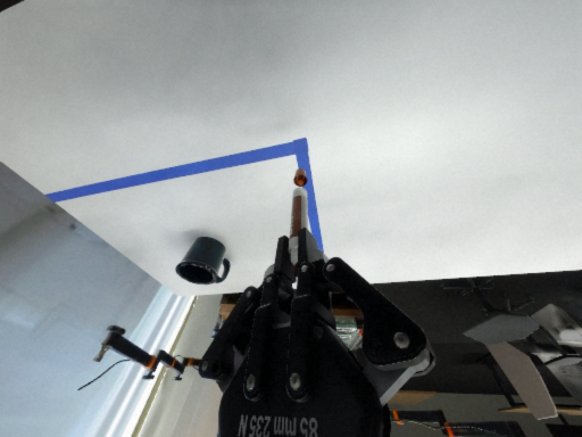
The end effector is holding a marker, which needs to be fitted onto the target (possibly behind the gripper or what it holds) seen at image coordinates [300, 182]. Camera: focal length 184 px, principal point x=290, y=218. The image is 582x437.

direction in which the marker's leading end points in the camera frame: [0.05, -0.65, 0.76]
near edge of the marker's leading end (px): x=300, y=187
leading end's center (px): x=300, y=193
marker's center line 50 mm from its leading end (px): x=299, y=220
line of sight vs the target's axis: 30 deg
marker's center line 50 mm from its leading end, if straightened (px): x=299, y=220
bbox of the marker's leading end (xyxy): [292, 187, 307, 199]
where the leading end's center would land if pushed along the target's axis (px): x=300, y=181
